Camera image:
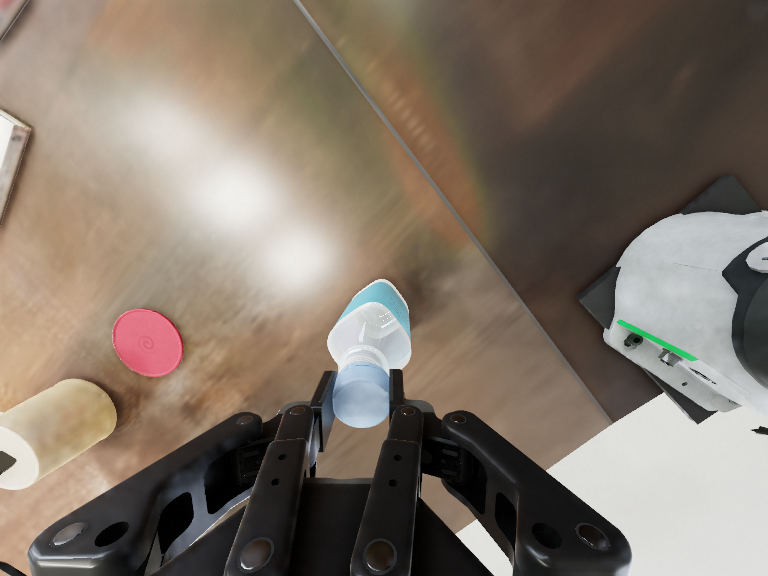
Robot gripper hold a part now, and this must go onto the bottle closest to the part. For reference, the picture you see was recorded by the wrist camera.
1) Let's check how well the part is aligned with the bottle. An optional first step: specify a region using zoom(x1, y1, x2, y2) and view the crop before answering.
zoom(270, 320, 390, 440)
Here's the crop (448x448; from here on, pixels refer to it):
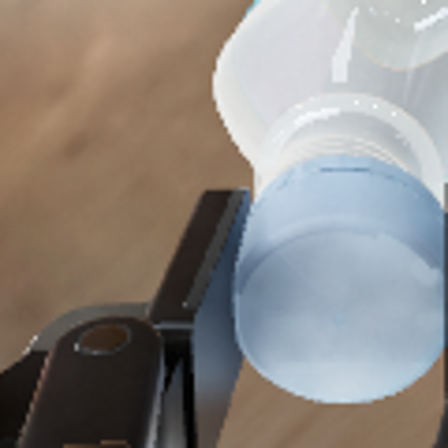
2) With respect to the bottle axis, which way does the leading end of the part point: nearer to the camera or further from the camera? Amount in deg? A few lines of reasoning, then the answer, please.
If it were straight, the part would be seen about 32° from end-on
It's seen about 36° from end-on
Its rear end leans 36 - 32 = 4° further from the camera, so its leading end points nearer to the camera
Final answer: nearer, 4°
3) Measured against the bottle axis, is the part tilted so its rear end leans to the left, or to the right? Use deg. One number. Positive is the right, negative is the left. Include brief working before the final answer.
Leading end at [348, 244]
10 mm back along its center line: [343, 289]
If it were straight, that would be at [339, 283]
The difference has a component of 5.7 px to the right
At about 7.23 px/mm, that's 5.7 / 7.23 = 0.8 mm
Its rear end leans asin(0.8 / 10) = 5° that way, so its leading end points to the left
Final answer: 5
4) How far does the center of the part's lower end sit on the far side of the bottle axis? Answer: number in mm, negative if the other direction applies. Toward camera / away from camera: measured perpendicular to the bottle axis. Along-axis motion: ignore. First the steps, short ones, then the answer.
Leading end at [348, 244], bottle at [334, 234]
Gap along the axis ≈ 7.5 mm
Pushed straight on, it lands at [355, 218]
Its miss has a component of 20.8 px nearer to the camera
Scale that way ≈ 5.84 px/mm
Offset = 20.8 / 5.84 = 3.6 mm
Final answer: -3.6
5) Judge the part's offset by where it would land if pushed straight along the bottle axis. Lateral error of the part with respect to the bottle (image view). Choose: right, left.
Right
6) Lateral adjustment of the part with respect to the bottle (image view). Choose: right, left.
Left
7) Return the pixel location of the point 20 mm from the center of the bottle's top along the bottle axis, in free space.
[313, 312]
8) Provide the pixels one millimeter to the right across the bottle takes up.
6.5
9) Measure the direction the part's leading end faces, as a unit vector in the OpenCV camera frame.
[0.00, -0.31, 0.95]
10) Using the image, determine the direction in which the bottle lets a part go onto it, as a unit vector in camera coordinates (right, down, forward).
[0.06, -0.22, 0.97]
